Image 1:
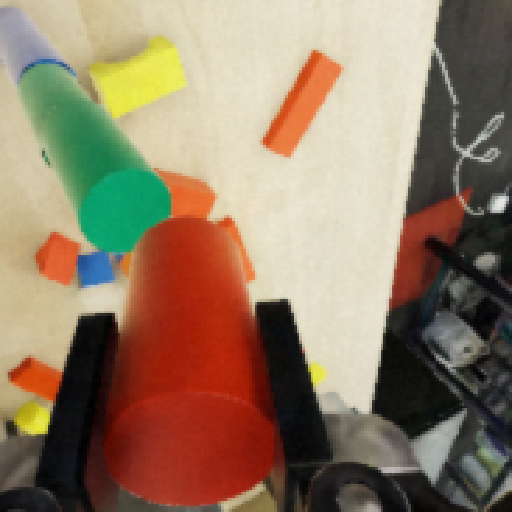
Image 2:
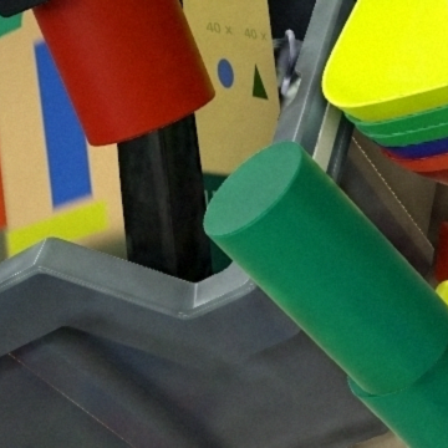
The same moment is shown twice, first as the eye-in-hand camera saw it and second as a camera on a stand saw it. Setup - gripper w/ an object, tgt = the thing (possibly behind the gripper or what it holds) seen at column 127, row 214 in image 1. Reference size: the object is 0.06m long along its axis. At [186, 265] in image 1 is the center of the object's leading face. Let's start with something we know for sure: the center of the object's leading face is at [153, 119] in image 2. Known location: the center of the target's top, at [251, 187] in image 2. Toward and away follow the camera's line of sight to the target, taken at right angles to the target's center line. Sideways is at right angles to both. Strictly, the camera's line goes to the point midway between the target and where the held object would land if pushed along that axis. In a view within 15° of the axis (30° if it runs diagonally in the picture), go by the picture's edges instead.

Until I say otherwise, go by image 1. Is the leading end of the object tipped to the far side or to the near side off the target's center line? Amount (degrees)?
17° to the far side
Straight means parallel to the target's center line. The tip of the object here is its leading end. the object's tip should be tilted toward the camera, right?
yes
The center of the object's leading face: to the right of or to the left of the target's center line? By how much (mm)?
6.0 mm right
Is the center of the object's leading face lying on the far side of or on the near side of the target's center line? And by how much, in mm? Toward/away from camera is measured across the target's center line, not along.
2.8 mm to the far side
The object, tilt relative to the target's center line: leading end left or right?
right
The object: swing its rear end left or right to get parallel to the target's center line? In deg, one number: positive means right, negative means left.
17
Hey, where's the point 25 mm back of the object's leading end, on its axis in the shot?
[188, 323]
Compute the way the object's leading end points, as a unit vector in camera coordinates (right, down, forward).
[-0.04, -0.55, 0.84]
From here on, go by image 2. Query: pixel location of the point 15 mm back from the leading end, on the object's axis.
[126, 54]
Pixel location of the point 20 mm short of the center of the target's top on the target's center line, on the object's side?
[193, 128]
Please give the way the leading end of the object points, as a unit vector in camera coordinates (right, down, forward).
[0.35, 0.90, 0.25]
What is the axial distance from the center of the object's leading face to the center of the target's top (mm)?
29.5
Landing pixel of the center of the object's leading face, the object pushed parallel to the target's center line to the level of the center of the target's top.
[240, 208]
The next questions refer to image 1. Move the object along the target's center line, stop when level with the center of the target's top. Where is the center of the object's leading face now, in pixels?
[148, 209]
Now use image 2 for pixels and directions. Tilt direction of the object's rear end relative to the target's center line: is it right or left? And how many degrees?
22° right
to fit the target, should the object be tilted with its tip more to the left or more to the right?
right
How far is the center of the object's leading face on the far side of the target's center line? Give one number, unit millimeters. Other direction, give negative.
-4.3
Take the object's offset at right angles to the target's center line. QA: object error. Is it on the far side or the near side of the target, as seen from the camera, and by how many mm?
Near side, 4.3 mm
